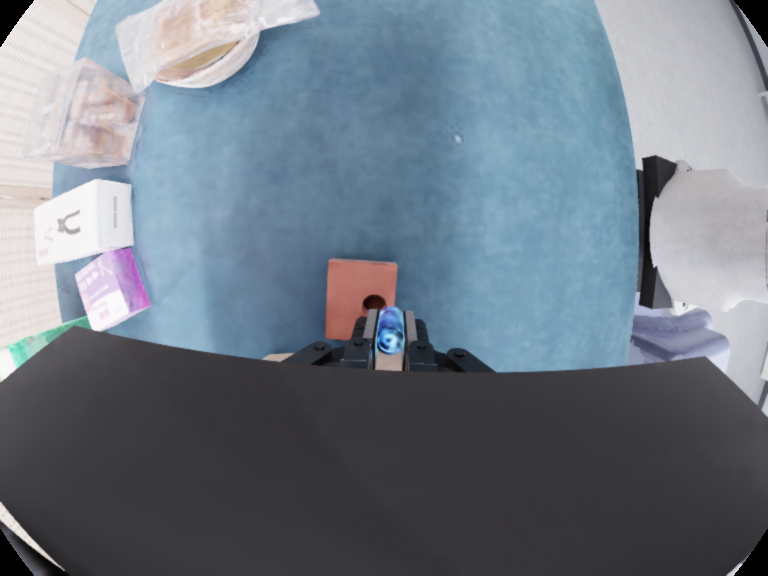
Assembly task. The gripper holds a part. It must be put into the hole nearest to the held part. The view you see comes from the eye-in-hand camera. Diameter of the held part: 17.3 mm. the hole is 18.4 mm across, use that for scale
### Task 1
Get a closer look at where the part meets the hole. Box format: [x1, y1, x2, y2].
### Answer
[320, 260, 420, 360]
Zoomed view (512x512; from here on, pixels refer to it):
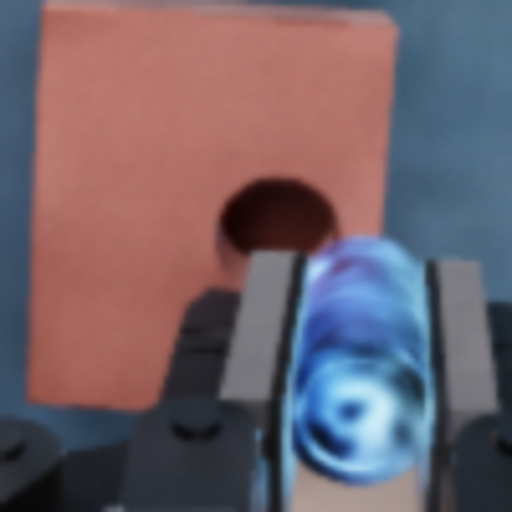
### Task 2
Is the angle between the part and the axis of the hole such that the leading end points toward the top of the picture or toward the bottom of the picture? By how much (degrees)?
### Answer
up, 5.3°
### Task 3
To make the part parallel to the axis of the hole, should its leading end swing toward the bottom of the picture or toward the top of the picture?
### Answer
down
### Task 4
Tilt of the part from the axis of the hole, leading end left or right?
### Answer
right
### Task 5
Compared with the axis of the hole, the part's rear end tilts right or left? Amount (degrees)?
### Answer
left, 4.3°
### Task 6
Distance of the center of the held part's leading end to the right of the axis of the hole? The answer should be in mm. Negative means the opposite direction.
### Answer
11.0
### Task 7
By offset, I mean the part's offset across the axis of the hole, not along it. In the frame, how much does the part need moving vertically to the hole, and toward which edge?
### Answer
2.4 mm, toward the top edge
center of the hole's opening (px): (277, 238)
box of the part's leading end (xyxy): [297, 234, 429, 358]
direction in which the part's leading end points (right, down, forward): [0.04, -0.25, 0.97]
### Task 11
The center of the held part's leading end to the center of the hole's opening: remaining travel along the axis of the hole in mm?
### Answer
Can't tell exactly when looking along the axis: probably 9 to 33 mm. A look from the side would help.
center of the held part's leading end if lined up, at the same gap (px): (279, 280)
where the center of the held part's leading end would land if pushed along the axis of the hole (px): (352, 254)
